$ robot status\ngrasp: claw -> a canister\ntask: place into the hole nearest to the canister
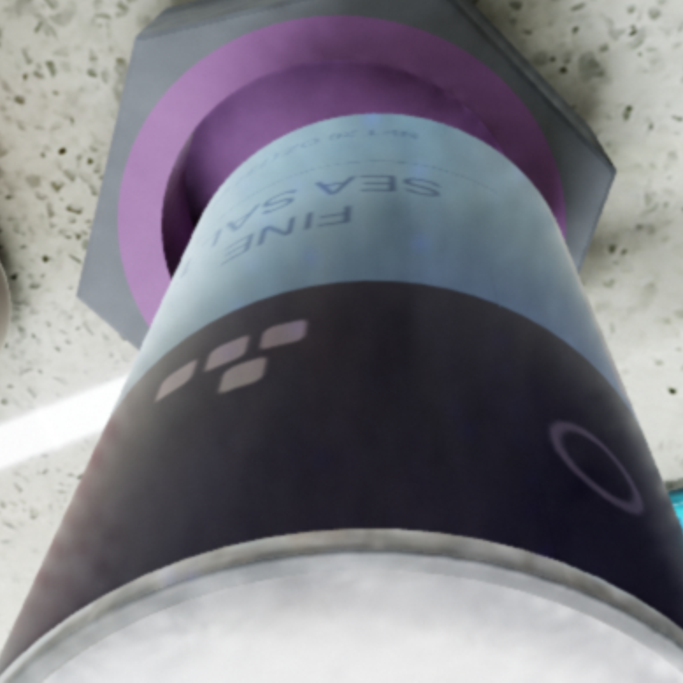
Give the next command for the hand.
Move the canister 9.1 mm to the left. Then guide it straight in.
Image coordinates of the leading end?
(378, 300)
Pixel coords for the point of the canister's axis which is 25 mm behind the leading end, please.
(378, 357)
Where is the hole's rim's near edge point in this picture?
(353, 59)
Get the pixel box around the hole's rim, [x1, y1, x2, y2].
[161, 60, 522, 394]
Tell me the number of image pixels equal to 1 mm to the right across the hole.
4.1
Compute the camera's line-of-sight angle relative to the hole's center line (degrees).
23
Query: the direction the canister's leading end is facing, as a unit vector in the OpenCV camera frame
[-0.03, -0.28, 0.96]
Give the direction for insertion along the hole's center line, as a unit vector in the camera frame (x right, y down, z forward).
[-0.02, -0.29, 0.96]
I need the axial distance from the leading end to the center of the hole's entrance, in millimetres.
33.9
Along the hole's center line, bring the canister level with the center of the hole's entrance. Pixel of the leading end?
(380, 238)
